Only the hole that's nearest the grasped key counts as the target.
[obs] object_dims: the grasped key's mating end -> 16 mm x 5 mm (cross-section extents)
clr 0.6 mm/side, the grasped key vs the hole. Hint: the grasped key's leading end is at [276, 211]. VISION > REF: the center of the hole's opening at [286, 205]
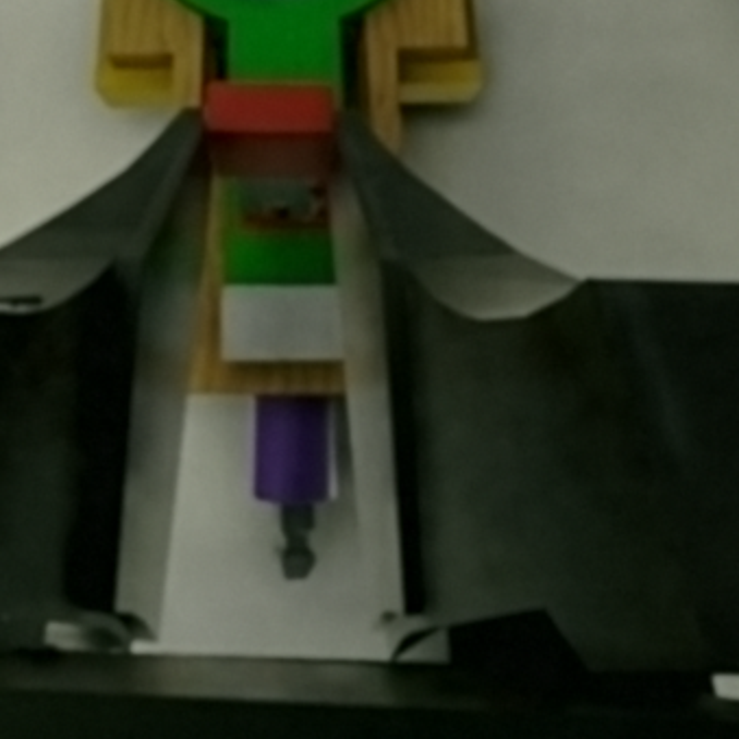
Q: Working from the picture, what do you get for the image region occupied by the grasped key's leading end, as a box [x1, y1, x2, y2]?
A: [244, 204, 308, 219]
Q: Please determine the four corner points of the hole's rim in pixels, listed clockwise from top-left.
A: [248, 192], [324, 190], [325, 219], [248, 220]
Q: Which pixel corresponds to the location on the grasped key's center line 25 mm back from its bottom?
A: [274, 168]
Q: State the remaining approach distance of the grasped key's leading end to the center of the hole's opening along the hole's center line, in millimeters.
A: Can't tell exactly from nearly end-on: about 0 to 12 mm. A look from the side would help.
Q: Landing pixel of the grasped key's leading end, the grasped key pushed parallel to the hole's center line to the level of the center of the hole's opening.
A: [277, 215]
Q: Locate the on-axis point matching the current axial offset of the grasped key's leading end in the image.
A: [286, 201]
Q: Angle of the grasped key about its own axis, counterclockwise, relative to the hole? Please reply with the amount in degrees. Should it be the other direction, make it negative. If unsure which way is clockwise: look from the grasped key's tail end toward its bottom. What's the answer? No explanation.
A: -1.6
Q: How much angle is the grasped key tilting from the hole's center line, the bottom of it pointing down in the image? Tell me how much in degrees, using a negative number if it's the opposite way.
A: +10.1
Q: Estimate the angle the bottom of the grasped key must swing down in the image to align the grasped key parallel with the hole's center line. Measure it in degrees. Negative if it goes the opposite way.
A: -10.1
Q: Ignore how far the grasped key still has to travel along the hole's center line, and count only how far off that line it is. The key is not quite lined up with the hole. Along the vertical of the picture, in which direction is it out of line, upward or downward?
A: Downward
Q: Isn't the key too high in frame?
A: No
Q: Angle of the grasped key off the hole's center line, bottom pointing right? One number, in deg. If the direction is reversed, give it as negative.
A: -1.0
